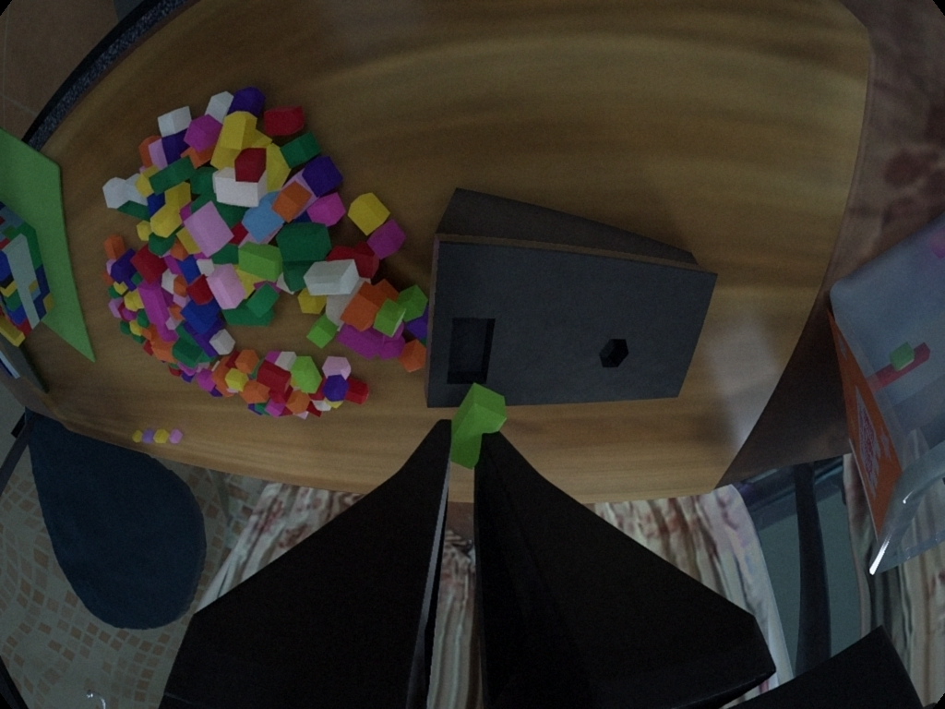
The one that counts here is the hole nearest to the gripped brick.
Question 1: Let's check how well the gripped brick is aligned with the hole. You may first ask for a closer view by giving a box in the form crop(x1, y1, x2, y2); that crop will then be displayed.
crop(350, 230, 600, 480)
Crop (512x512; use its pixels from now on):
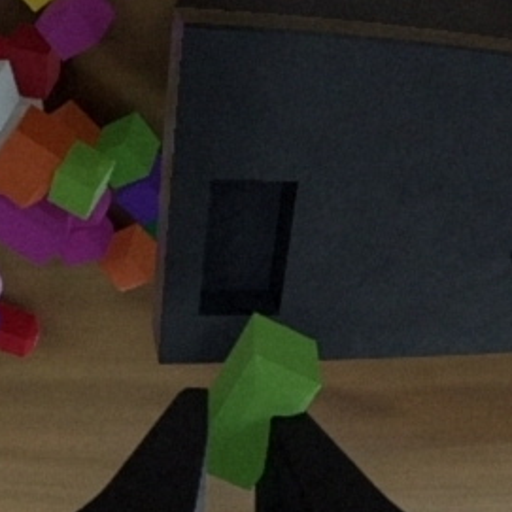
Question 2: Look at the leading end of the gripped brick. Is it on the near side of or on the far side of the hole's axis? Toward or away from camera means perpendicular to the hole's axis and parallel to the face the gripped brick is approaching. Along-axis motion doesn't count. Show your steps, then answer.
Leading end at (252, 380), hole at (246, 250)
Gap along the axis ≈ 13.5 mm
Pushed straight in, it lands at (231, 321)
Its miss has a component of 60.3 px to the far side
Scale that way ≈ 6.65 px/mm
Offset = 60.3 / 6.65 = 9.1 mm
=> far side
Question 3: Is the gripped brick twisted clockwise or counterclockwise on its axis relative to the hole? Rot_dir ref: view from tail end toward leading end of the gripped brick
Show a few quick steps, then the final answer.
Across its leading end, its midline runs from (222, 367) to (282, 394)
Matched to the hole, that would run from (218, 377) to (286, 383)
So it's rolled about 22° clockwise
=> clockwise
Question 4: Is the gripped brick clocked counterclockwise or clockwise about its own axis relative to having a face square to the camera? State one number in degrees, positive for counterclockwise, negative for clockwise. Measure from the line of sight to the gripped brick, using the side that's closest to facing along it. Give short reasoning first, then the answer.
Across its leading end, its midline runs from (222, 367) to (282, 394)
Square to the camera, that would run from (218, 380) to (286, 381)
So it's rolled about 27° clockwise
=> -27
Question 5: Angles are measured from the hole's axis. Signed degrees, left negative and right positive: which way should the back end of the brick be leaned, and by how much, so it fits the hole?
+10°
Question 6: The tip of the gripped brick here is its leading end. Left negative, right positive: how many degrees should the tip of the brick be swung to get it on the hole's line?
-10°
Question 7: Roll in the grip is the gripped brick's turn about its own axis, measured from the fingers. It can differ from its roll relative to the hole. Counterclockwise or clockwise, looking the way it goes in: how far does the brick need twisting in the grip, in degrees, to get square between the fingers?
counterclockwise, 23 degrees
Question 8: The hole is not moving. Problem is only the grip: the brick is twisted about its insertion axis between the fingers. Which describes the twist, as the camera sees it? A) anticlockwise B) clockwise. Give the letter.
B
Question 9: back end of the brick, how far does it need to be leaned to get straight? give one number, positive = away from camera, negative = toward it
+9°
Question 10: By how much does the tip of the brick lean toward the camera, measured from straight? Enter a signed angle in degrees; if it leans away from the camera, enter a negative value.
-9°
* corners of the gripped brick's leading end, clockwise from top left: (254, 312), (315, 341), (250, 443), (192, 417)
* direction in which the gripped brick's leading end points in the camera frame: [0.01, -0.38, 0.93]
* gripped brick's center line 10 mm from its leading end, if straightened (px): (271, 434)
